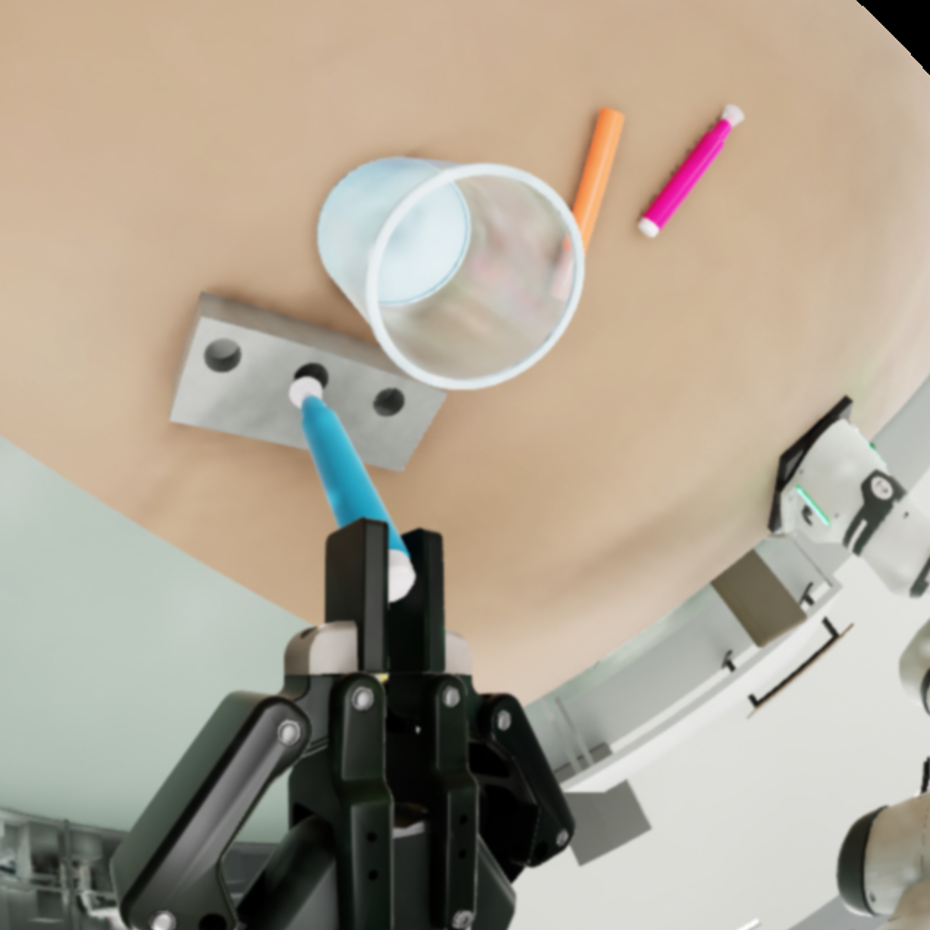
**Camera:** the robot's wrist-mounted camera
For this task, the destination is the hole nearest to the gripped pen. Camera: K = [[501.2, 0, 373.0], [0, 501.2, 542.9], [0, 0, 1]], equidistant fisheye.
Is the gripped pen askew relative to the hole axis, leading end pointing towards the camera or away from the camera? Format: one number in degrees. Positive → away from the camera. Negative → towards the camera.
5
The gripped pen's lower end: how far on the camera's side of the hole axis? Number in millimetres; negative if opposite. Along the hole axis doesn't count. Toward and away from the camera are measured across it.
3
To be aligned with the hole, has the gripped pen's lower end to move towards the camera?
No
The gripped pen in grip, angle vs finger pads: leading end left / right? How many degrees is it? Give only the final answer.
1° right
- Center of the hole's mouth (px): (311, 379)
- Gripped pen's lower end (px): (305, 390)
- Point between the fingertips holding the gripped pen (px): (383, 533)
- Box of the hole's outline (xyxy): [293, 363, 328, 394]
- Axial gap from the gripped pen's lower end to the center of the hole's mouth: 13 mm
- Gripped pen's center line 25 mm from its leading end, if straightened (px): (316, 418)
